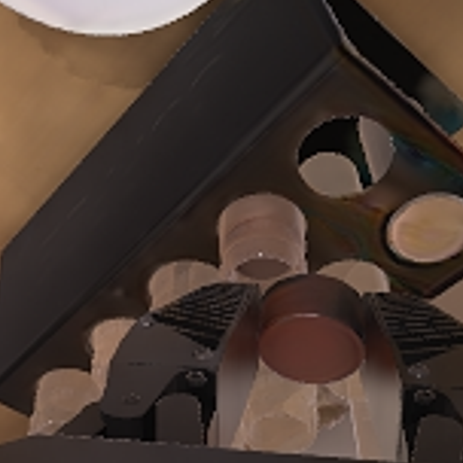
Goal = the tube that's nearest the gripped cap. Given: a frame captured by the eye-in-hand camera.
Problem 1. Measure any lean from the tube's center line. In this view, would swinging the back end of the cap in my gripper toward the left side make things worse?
Yes

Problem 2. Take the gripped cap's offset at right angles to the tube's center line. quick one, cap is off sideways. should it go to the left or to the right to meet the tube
to the left

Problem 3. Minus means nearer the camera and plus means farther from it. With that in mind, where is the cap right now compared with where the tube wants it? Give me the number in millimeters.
-3 mm
